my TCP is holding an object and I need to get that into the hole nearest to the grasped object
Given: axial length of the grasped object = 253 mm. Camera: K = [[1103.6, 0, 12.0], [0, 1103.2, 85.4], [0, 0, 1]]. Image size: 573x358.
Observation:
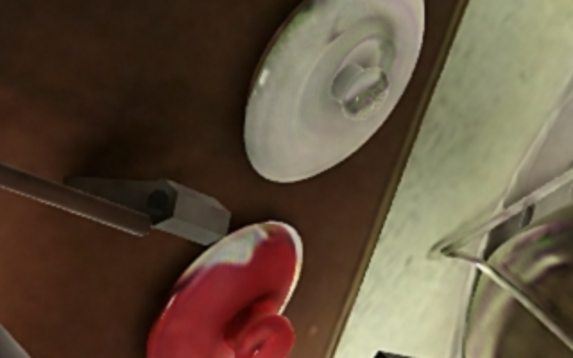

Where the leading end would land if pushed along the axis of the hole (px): (149, 227)
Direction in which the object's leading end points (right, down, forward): [0.68, 0.30, 0.67]
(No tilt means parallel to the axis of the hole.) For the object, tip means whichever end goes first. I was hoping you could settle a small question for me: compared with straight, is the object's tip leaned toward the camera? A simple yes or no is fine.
Yes
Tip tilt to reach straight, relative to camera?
3° away from the camera.
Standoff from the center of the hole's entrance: 2 mm
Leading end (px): (146, 226)
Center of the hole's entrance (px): (157, 202)
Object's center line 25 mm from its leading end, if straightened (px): (95, 208)
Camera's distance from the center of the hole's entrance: 32.4 cm
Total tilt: 3 deg
